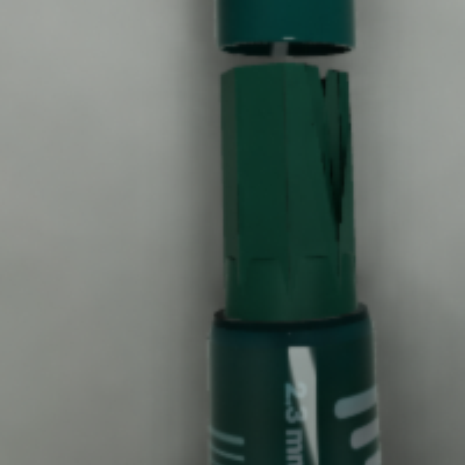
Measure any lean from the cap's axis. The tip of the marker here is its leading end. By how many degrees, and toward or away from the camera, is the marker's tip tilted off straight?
5 degrees, away from the camera.
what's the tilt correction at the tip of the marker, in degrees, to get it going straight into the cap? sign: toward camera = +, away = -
+5°
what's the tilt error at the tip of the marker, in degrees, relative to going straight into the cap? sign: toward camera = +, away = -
-5°
